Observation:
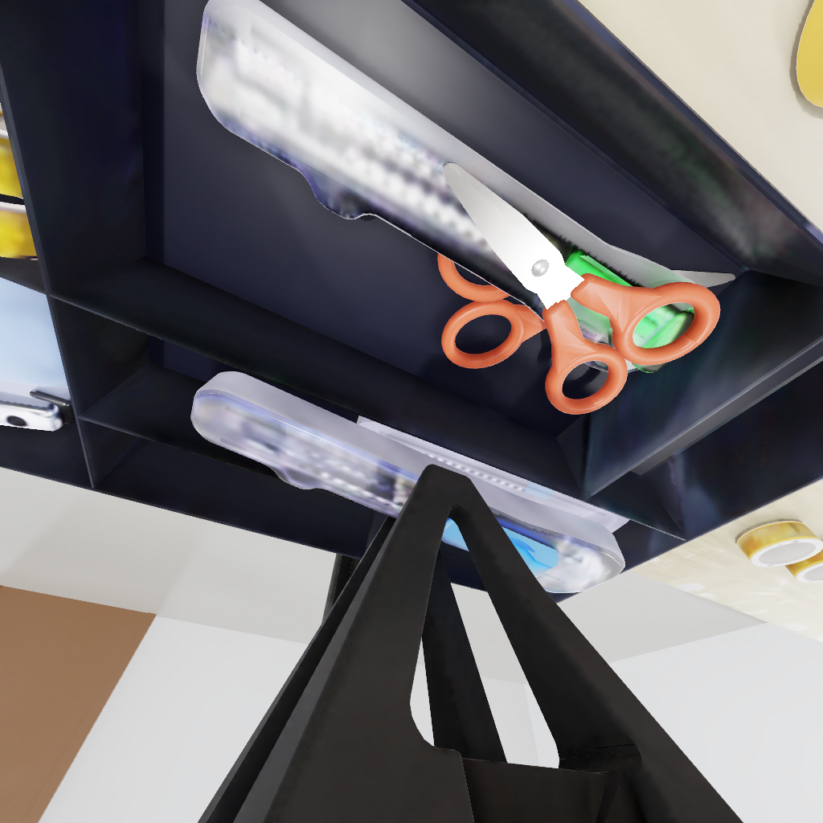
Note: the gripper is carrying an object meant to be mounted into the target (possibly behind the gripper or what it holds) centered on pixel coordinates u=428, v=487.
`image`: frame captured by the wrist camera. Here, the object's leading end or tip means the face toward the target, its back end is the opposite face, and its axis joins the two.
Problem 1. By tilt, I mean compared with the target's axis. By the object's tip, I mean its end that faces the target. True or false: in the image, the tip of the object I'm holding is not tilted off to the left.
True
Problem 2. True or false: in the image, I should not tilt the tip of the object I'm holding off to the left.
False
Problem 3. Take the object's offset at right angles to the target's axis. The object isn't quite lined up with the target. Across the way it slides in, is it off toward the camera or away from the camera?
toward
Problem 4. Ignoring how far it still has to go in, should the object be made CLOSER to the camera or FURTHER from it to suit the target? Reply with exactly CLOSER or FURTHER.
FURTHER
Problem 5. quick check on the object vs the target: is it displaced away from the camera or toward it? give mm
toward the camera, 11 mm
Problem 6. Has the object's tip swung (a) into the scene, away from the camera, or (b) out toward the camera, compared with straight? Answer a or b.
a
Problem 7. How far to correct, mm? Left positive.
-2 mm
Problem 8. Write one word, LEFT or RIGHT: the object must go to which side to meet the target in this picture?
RIGHT
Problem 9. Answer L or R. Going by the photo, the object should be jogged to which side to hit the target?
R
